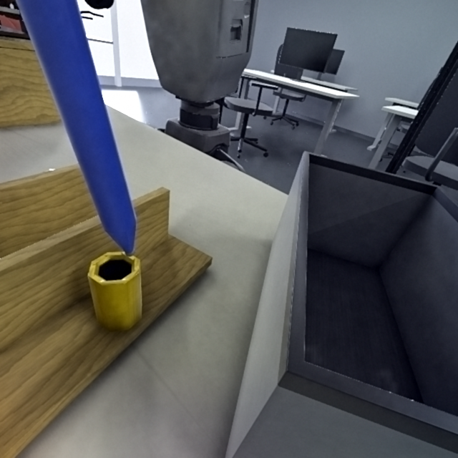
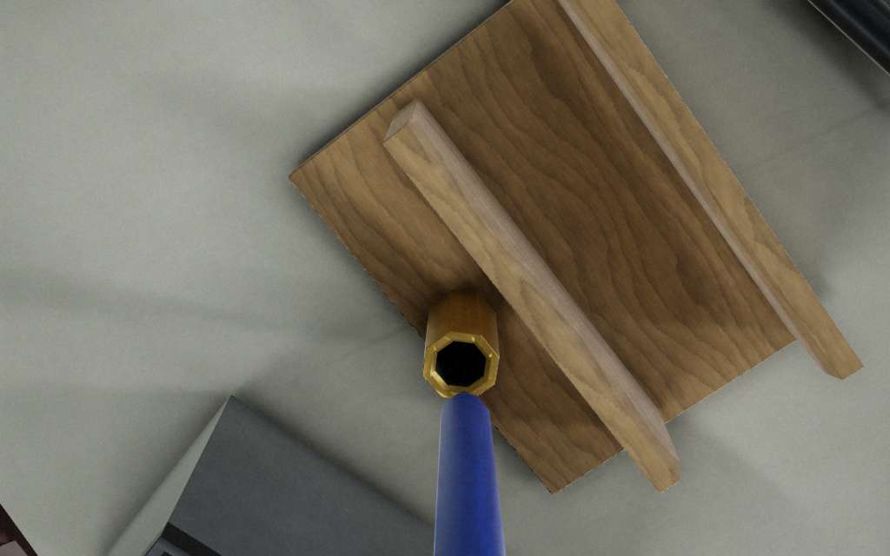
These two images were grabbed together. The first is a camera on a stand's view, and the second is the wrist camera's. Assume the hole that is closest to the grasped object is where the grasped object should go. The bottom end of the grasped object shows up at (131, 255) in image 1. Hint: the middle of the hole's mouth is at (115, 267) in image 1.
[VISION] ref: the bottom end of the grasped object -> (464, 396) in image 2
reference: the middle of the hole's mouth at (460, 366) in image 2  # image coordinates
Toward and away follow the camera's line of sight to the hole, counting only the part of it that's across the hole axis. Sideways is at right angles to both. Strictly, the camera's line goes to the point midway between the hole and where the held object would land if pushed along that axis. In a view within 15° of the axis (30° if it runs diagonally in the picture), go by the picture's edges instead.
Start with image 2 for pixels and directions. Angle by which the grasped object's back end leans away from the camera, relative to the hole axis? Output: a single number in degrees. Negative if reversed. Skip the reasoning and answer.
-10

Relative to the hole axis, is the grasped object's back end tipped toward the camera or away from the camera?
toward

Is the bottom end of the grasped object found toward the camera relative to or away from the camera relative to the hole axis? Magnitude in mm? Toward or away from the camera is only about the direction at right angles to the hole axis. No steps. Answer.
5.7 mm away

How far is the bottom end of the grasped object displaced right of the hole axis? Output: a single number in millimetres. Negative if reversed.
0.7

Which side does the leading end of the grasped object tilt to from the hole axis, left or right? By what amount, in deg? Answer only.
0°
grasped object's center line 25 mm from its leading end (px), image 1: (112, 197)
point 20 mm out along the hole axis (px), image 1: (110, 222)
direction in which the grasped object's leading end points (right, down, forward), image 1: [-0.01, 0.78, 0.63]
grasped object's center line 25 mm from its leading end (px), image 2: (465, 432)
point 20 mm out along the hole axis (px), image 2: (460, 406)
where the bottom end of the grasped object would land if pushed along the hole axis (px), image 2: (463, 388)
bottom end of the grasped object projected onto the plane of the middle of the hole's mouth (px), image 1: (131, 263)
